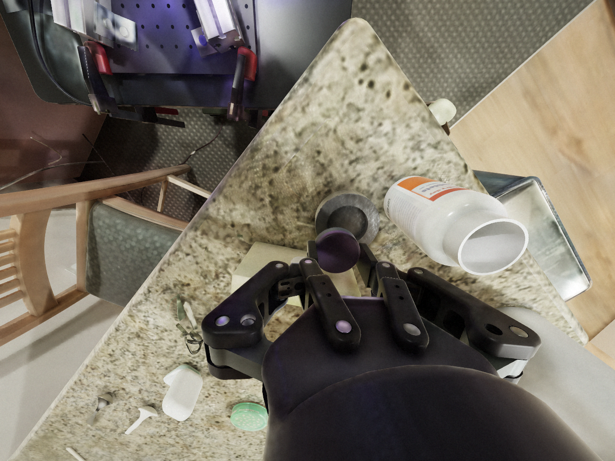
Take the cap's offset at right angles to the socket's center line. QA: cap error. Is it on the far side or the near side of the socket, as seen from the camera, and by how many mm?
Far side, 6.5 mm
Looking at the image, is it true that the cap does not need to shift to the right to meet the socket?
No
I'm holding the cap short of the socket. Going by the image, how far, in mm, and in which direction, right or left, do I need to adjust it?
16.8 mm, right
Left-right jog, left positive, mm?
-16.8 mm
